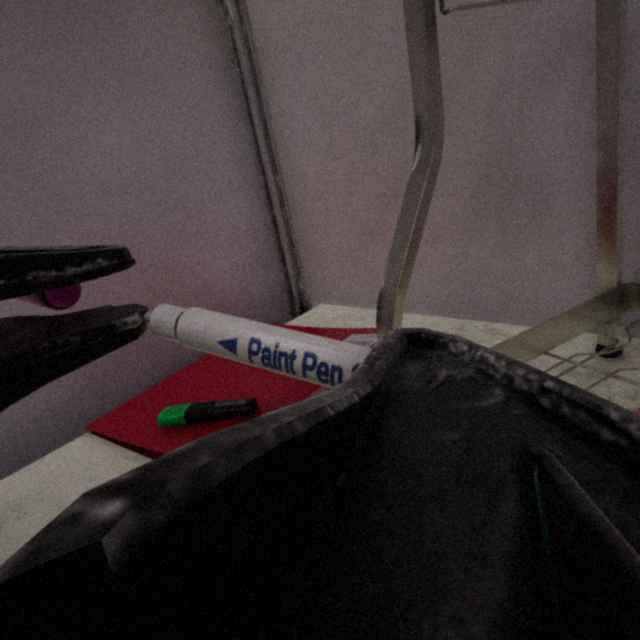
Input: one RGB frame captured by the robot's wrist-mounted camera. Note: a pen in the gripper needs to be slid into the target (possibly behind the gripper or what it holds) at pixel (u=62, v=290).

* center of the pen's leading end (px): [145, 315]
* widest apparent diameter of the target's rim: 35 px
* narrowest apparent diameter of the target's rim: 33 px
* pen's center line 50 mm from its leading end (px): [330, 363]
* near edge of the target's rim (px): [44, 286]
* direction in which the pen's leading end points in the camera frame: [-0.88, -0.19, 0.44]
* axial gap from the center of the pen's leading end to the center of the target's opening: 29.7 mm
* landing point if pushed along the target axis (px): [88, 303]
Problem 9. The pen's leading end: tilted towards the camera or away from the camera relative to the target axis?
towards
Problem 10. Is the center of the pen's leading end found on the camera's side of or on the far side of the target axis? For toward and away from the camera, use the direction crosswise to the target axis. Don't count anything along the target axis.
far side
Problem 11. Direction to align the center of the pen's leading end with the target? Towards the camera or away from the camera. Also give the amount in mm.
towards, 7.7 mm
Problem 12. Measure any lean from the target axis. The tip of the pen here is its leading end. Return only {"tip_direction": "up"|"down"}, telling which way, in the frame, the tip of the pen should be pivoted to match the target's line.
{"tip_direction": "down"}
